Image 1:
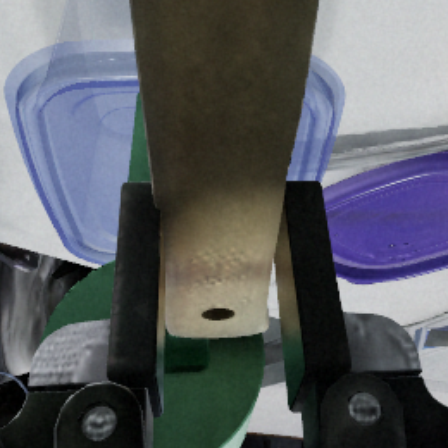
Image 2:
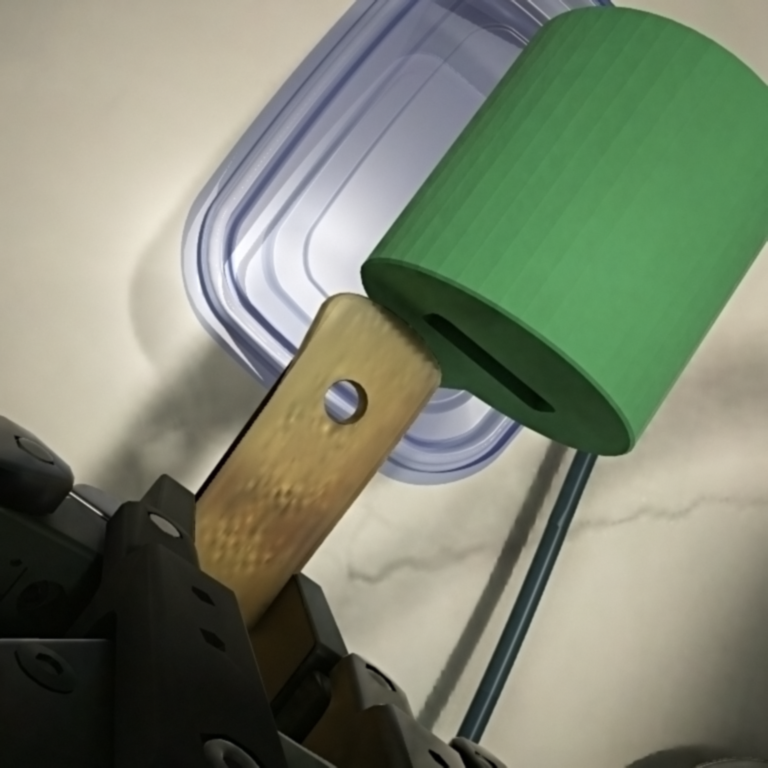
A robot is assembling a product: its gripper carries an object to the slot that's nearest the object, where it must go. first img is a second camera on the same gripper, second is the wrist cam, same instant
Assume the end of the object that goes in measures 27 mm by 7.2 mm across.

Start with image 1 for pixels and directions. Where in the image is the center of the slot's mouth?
(152, 354)
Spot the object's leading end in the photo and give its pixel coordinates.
(218, 327)
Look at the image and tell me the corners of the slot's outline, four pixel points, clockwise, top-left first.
(95, 337), (208, 332), (210, 371), (93, 377)
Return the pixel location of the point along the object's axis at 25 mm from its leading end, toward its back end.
(219, 291)
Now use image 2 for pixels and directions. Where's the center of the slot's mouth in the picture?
(488, 364)
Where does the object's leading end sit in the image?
(400, 318)
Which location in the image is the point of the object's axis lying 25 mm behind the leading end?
(321, 425)
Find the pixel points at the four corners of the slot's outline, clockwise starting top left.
(418, 316), (438, 311), (560, 413), (534, 411)
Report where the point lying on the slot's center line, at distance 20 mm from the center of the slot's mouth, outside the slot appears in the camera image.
(428, 450)
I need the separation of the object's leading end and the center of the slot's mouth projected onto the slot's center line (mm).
2.6 mm
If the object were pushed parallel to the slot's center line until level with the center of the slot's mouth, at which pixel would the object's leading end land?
(407, 308)
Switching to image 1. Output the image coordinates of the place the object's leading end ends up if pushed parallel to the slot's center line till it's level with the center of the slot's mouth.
(218, 330)
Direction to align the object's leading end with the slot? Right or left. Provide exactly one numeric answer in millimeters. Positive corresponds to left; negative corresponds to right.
18.2
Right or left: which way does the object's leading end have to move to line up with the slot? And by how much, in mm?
Left, 18.2 mm
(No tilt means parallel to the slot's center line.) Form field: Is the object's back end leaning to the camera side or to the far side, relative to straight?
The back end leans 3° to the far side.
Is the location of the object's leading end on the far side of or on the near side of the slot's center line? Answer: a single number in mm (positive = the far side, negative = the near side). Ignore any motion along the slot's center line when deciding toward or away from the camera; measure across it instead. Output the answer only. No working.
4.2
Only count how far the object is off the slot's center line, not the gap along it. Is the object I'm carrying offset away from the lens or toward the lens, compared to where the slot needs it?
It's offset away from the lens.
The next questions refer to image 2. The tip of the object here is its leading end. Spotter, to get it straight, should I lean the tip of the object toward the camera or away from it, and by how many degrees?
Away from the camera, 3°
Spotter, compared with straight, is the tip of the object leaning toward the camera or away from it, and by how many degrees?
Toward the camera, 3°
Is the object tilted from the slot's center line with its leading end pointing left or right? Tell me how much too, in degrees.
Right, 1°
